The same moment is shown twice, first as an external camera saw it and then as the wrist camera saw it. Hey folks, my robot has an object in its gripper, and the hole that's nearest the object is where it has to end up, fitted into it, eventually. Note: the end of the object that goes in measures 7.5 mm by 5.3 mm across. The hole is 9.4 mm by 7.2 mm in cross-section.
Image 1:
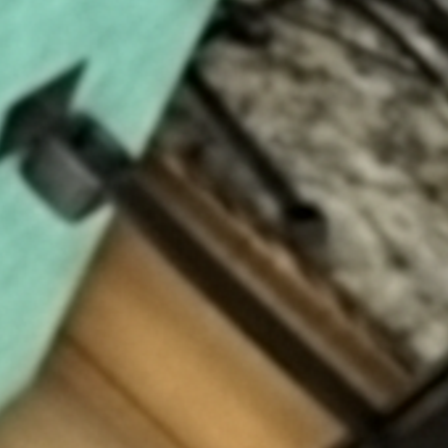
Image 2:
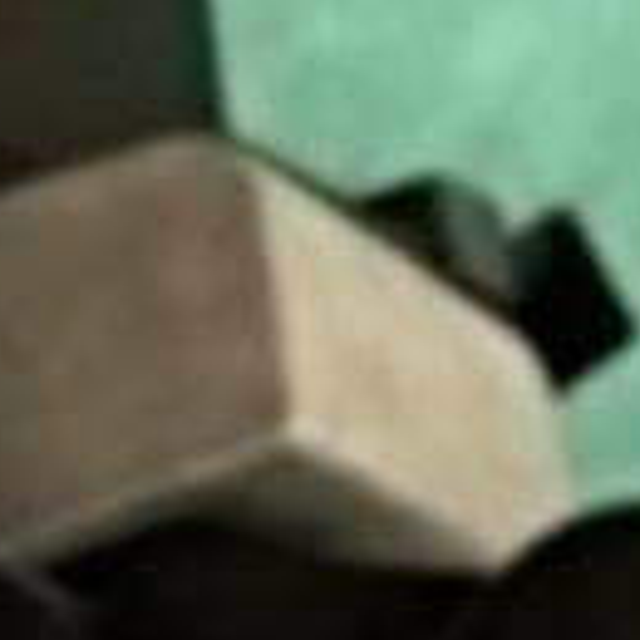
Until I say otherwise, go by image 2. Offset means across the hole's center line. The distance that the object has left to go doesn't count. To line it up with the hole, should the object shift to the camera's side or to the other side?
the camera's side

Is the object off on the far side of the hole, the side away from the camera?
Yes

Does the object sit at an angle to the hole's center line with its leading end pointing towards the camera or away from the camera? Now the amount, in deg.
2.6° towards

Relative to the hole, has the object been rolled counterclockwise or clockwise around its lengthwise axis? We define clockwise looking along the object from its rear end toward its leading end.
Clockwise

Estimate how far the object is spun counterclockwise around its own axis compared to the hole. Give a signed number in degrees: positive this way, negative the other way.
-15.6

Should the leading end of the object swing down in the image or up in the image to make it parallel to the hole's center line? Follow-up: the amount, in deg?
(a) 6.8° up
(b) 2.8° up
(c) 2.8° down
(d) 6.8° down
b

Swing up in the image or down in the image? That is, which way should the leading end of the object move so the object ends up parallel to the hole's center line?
Up

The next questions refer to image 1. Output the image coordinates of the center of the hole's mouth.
(38, 112)

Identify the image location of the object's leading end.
(47, 136)

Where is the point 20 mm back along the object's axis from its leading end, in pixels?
(225, 304)

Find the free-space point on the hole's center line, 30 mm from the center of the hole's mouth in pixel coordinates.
(333, 360)

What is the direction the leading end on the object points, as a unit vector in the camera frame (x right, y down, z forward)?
[-0.73, -0.67, 0.11]

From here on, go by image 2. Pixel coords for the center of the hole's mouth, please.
(520, 326)

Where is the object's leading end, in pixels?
(456, 284)

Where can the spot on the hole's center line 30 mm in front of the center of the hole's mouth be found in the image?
(196, 189)

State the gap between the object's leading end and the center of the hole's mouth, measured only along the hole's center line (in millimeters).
0.8

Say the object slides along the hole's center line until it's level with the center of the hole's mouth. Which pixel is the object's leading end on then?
(463, 287)

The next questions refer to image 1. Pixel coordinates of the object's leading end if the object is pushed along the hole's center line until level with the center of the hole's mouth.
(40, 131)

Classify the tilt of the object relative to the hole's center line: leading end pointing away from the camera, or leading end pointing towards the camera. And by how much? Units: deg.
2.2° towards

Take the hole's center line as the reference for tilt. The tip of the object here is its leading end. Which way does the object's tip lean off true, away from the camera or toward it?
Toward
